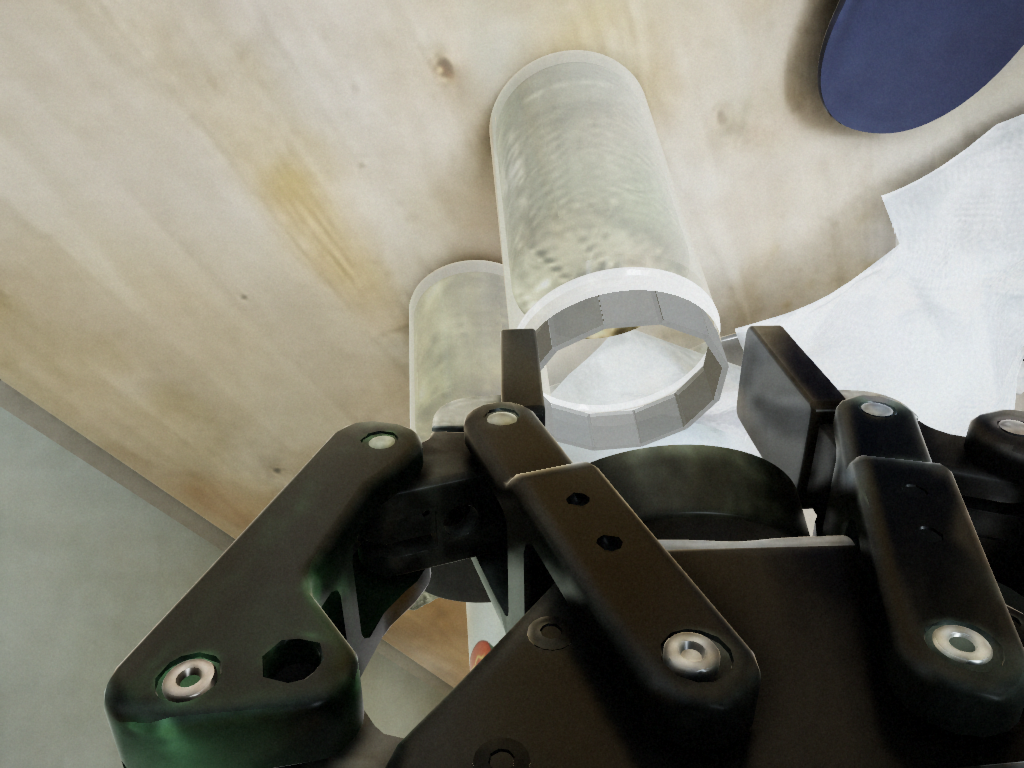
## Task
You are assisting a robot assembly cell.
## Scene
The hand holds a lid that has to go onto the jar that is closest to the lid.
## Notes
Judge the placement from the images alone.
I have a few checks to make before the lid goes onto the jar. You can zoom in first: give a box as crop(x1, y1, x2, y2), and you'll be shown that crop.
crop(400, 160, 890, 650)
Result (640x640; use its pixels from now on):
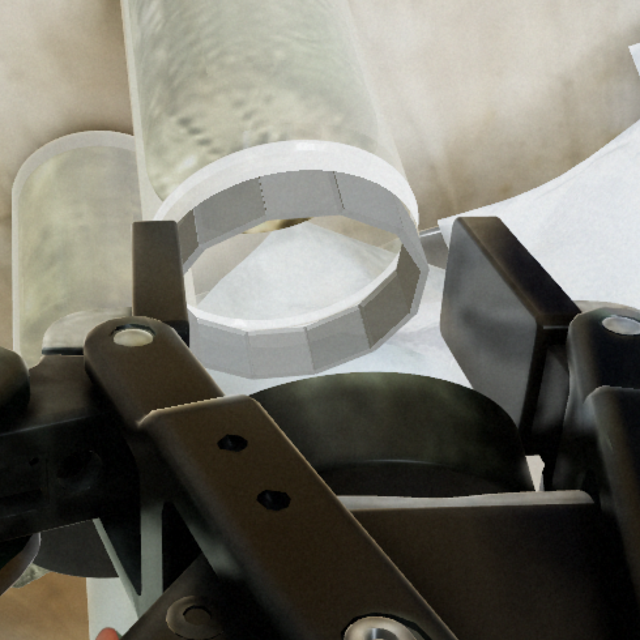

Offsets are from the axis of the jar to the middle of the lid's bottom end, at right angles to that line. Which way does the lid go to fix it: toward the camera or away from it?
Away from the camera, 1.8 mm.

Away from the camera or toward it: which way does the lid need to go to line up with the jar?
away

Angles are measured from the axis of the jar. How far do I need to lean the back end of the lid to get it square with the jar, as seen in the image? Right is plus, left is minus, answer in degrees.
4°

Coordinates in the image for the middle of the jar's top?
(293,303)

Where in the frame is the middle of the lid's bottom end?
(339,472)

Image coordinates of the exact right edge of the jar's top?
(427,272)

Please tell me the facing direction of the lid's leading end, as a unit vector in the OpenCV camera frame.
[-0.03, -0.77, 0.64]

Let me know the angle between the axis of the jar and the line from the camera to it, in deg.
53

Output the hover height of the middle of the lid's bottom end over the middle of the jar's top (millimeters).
33.0

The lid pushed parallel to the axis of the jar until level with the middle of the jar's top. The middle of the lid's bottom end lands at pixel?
(297,295)
